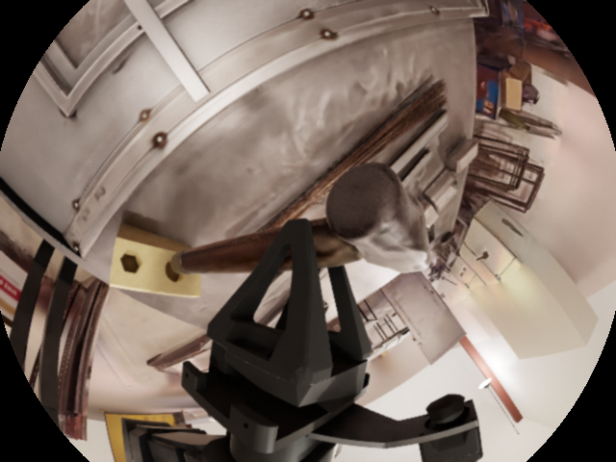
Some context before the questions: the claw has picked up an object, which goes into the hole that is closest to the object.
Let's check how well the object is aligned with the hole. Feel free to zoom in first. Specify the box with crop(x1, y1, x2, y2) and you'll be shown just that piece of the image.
crop(140, 210, 240, 310)
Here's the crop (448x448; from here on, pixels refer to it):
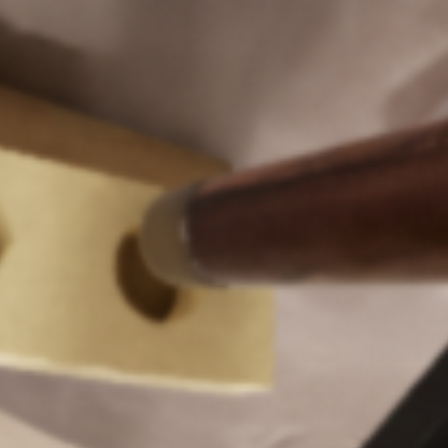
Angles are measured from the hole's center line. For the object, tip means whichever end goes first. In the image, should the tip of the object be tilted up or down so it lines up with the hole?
down
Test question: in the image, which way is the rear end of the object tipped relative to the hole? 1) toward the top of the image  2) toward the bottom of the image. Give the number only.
2
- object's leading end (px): (179, 237)
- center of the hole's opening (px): (162, 270)
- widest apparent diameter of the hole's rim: 107 px
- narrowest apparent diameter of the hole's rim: 92 px
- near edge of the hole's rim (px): (119, 290)
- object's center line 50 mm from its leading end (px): (259, 227)
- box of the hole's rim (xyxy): [114, 217, 209, 323]
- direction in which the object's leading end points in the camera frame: [-0.83, 0.16, 0.54]
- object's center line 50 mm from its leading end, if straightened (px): (253, 201)
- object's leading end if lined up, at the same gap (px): (184, 260)
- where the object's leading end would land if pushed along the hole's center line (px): (157, 248)
